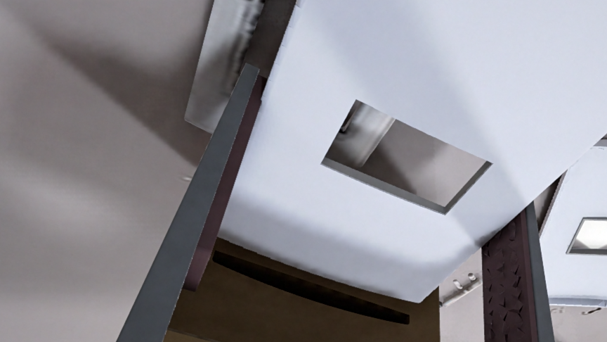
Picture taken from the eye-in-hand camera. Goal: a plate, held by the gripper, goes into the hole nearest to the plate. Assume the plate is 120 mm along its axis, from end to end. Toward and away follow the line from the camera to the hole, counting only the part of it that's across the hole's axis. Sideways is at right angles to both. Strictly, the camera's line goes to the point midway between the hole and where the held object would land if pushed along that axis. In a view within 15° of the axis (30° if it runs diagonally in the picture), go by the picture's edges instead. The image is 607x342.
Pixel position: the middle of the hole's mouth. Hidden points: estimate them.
(318, 293)
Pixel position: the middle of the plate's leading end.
(323, 270)
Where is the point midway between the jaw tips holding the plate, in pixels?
(389, 159)
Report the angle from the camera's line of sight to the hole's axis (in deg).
36 degrees
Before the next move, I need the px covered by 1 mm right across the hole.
2.6
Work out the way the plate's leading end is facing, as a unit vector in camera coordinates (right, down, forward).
[-0.46, 0.54, 0.71]
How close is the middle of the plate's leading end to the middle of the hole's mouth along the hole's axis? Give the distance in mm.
15 mm
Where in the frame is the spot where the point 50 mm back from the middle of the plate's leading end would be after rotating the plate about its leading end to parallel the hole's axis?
(391, 183)
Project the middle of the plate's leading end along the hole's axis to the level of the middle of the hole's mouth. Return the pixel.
(308, 290)
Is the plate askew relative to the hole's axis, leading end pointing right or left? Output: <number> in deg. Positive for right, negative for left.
1
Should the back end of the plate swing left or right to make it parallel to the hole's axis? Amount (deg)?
Right, 1 degree
